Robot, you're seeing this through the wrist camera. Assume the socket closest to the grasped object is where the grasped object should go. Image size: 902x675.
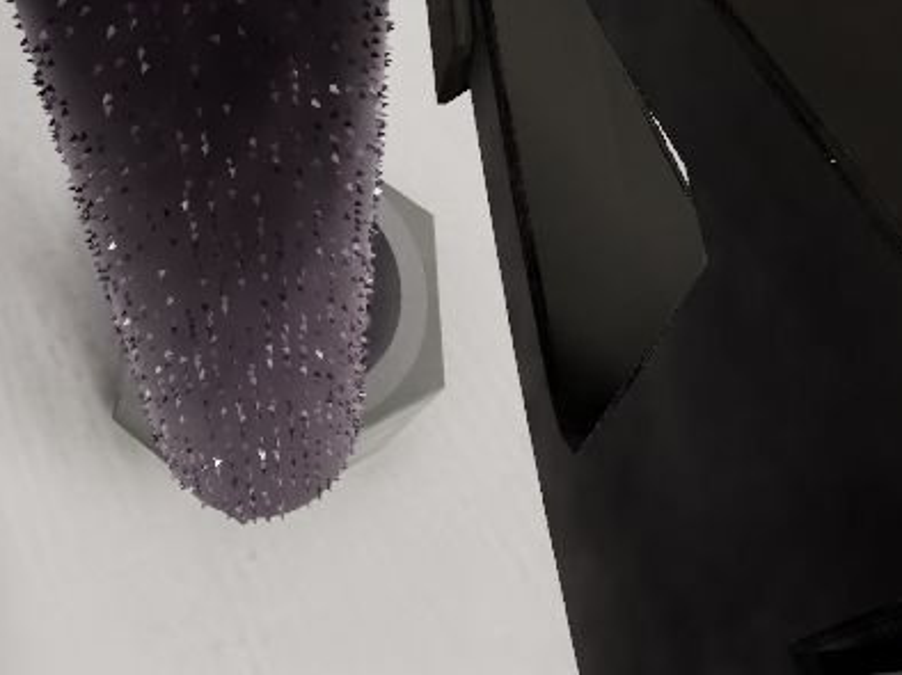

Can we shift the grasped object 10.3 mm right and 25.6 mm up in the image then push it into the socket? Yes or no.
No. Tilt the grasped object's tail end 14° right and 5° down in the image, pivoting on its lower end. Then make that move, and guide it straight in.
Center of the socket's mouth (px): (296, 277)
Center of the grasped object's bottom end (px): (255, 407)
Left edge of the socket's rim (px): (188, 270)
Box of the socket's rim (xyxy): [189, 173, 401, 393]
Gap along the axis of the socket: 8.0 mm
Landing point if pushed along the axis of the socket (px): (247, 420)
